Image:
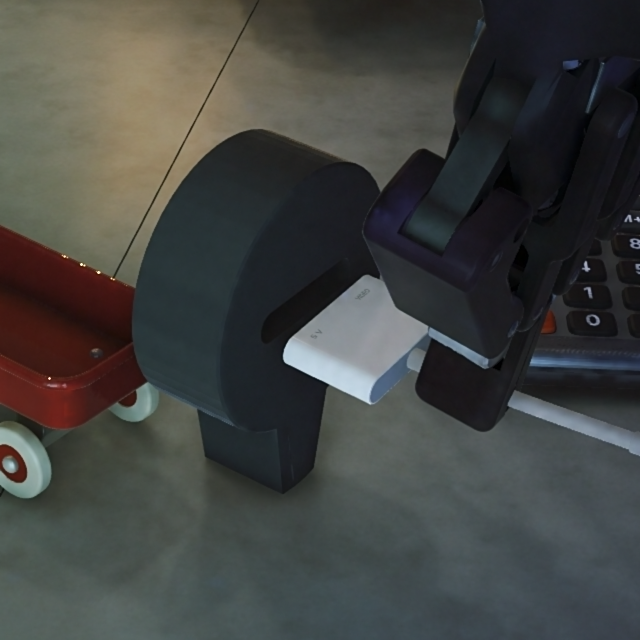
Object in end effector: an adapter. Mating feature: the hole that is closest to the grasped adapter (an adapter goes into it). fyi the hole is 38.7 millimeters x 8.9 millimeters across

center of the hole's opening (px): (306,300)
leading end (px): (327,317)
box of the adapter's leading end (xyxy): [283, 269, 370, 368]
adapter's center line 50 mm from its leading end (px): (494,396)
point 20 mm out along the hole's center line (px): (371,328)
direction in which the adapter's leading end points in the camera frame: [-0.81, -0.38, 0.45]
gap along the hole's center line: 0.69 cm
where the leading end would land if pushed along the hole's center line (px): (305,308)
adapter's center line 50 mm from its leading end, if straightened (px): (496,390)
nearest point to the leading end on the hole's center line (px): (328,309)
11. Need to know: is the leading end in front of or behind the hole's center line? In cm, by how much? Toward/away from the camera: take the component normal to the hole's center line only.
behind, 0.12 cm
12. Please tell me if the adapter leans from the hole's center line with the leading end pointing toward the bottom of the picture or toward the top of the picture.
up
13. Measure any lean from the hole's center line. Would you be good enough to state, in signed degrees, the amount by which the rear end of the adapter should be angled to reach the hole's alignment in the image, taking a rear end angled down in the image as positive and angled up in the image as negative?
-2°
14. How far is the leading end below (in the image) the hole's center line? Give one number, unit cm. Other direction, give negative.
0.21
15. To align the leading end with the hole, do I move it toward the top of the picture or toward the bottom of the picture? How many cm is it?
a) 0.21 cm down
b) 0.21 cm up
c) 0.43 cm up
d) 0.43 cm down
b
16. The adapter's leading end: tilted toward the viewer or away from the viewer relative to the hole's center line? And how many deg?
toward, 1°
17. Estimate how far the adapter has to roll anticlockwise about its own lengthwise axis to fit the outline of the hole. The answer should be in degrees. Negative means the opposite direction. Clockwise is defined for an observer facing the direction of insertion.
-4
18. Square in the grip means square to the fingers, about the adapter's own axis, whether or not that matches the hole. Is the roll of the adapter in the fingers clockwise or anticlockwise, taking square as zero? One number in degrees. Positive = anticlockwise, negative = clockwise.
3
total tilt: 2°
